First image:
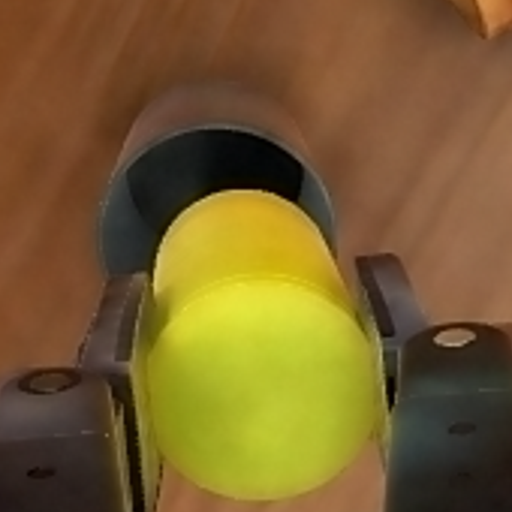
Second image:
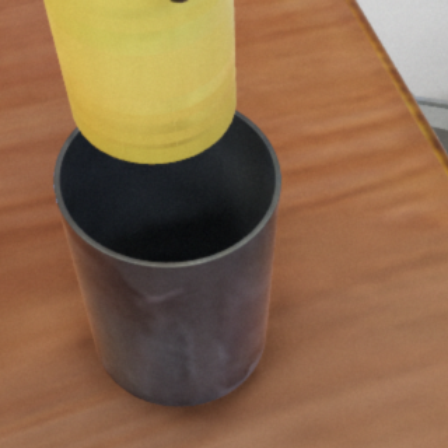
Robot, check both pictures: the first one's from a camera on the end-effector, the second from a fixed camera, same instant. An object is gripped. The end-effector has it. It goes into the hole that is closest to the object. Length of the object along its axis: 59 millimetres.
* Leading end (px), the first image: (243, 273)
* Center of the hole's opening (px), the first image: (216, 240)
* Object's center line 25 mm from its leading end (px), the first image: (249, 316)
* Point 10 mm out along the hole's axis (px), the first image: (217, 255)
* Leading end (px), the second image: (154, 101)
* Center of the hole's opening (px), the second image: (169, 174)
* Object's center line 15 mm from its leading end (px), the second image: (146, 38)
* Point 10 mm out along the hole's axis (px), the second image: (166, 139)
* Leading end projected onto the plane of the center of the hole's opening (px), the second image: (159, 157)
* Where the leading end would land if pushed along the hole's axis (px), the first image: (240, 249)

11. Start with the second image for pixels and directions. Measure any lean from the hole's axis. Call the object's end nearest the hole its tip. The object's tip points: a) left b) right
b

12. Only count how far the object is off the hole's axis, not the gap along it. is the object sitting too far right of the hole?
no

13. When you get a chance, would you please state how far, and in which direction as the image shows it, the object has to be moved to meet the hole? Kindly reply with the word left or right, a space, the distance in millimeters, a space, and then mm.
right 1.6 mm

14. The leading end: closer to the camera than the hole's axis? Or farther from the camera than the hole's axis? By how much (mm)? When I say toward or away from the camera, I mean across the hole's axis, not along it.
4.3 mm farther

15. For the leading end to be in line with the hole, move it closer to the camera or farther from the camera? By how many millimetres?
4.3 mm closer

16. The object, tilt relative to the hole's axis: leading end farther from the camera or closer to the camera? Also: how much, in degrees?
0.8 degrees farther
